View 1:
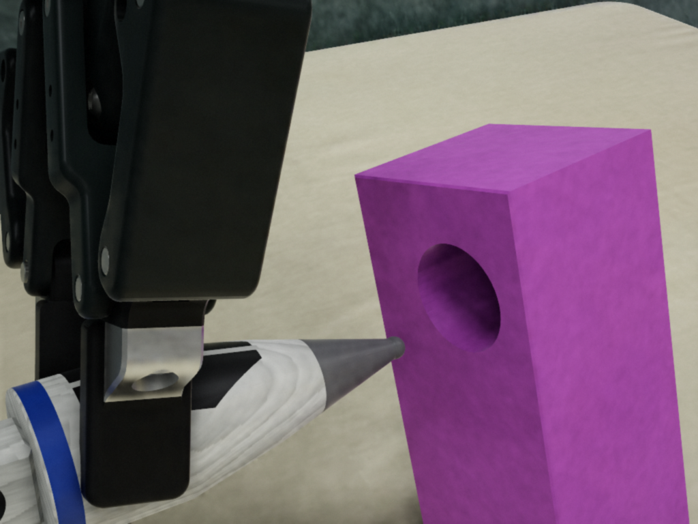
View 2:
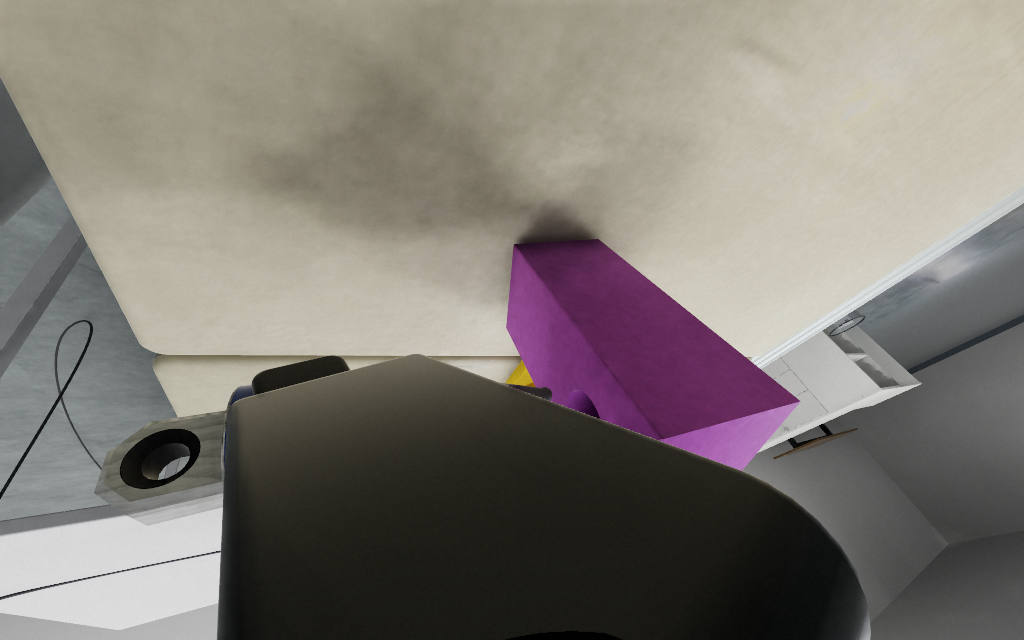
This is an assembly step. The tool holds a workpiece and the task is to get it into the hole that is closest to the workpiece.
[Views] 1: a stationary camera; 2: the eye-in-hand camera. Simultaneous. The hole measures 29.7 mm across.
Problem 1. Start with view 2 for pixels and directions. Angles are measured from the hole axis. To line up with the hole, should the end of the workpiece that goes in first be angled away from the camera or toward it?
toward

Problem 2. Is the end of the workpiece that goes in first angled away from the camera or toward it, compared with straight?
away

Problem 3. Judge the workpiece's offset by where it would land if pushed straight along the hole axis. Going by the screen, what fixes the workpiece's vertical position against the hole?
Bring it lower

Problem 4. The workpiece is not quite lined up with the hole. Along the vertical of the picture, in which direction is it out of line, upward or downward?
Upward
